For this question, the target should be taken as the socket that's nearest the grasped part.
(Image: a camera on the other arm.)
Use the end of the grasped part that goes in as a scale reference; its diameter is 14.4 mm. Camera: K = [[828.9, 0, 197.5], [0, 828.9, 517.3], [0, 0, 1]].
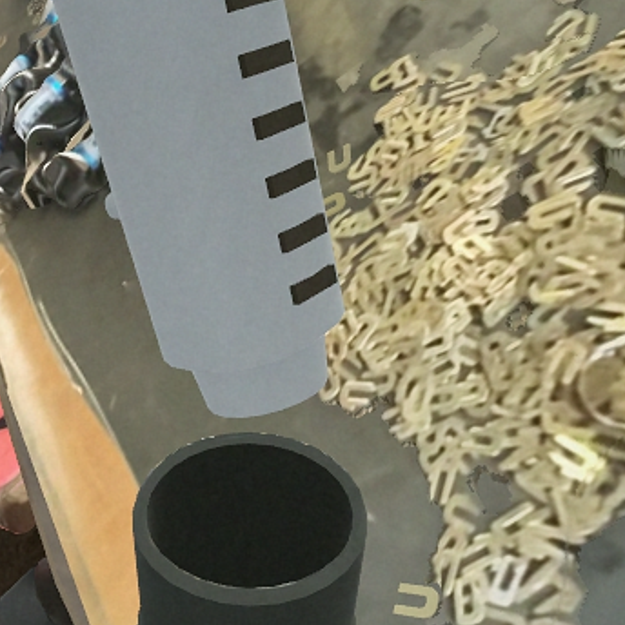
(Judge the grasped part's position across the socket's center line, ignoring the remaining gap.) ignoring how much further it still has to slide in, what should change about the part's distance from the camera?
make it closer
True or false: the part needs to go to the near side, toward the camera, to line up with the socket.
True
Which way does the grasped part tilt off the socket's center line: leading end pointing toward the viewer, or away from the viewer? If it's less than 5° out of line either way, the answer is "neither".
toward
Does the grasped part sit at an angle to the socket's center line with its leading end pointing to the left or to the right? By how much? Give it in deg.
right, 14.8°
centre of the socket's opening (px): [249, 505]
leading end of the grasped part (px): [267, 390]
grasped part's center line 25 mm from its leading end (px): [181, 50]
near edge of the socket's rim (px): [247, 586]
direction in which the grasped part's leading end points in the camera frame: [0.27, 0.84, 0.46]
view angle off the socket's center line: 45.4°
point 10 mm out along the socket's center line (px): [250, 417]
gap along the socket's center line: 10.9 mm
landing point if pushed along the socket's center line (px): [264, 487]
